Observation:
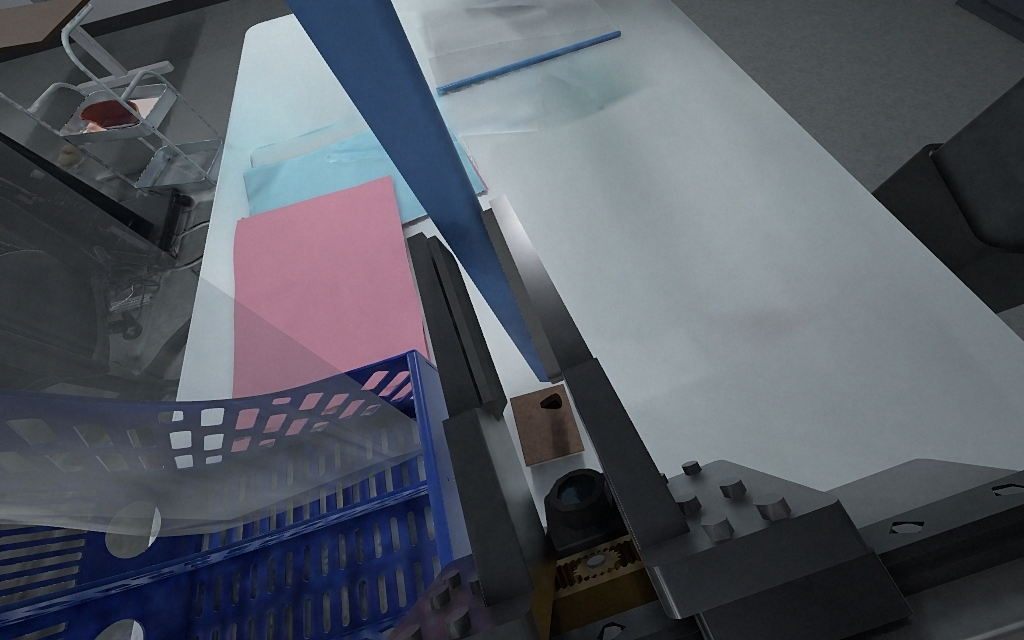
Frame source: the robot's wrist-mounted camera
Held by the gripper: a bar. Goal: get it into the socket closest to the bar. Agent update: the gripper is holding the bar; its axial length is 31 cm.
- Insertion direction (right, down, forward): [0.12, 0.42, 0.90]

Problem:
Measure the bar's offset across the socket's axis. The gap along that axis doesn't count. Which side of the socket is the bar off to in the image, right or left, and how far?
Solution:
Left, 1.8 mm

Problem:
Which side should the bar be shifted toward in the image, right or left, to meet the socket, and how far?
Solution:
Right, 1.8 mm
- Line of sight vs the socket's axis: 11°

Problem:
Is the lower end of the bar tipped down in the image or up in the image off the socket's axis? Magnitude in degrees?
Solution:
Up, 1°

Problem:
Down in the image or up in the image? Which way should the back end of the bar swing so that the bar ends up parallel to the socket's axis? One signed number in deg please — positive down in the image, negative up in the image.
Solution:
-1
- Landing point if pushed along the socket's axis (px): (548, 387)

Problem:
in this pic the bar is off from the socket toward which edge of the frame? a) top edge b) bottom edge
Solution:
a
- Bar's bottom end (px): (547, 377)
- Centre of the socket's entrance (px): (551, 402)
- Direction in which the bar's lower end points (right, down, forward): [0.22, 0.39, 0.89]

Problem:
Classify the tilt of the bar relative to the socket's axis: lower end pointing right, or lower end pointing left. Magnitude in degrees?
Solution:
Right, 6°

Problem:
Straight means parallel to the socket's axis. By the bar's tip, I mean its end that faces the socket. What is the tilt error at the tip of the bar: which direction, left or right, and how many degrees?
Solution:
Right, 6°

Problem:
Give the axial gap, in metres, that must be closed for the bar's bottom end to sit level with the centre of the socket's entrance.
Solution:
Unclear from nearly end-on: probably 0.0090 to 0.0380 m. A side view would help.
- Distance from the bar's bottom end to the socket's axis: 0.0129 m
